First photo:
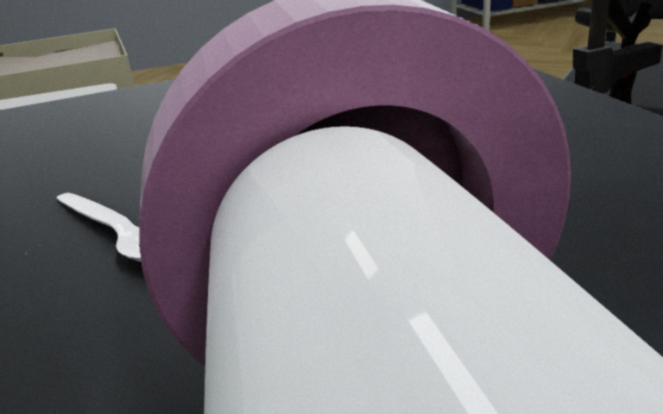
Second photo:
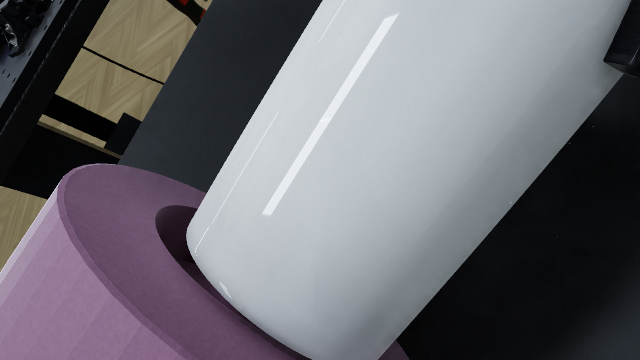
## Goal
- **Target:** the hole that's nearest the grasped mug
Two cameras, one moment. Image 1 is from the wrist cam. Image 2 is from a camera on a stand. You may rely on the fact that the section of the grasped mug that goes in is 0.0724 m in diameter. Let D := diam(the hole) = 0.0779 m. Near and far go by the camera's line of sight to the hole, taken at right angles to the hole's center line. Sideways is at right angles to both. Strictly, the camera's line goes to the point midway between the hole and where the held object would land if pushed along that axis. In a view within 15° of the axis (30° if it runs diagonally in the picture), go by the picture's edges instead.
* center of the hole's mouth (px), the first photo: (370, 234)
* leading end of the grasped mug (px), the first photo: (333, 239)
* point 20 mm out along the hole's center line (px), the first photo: (392, 271)
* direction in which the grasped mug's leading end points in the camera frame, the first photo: [-0.22, -0.45, 0.86]
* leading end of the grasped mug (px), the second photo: (281, 289)
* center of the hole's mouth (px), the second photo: (263, 272)
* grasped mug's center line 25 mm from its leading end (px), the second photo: (328, 223)
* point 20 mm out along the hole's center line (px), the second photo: (297, 222)
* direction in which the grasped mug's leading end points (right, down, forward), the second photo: [-0.58, 0.81, 0.04]
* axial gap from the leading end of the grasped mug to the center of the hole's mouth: 2 mm
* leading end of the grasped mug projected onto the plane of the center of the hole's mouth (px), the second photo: (279, 293)
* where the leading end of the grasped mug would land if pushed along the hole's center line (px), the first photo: (331, 236)
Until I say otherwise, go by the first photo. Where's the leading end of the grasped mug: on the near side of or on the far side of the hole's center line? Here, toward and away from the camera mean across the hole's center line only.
near side
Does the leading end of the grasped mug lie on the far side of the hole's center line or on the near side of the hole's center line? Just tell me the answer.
near side
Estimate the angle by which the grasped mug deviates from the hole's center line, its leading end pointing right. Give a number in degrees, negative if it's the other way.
1
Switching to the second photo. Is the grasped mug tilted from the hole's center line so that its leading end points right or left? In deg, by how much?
1° left
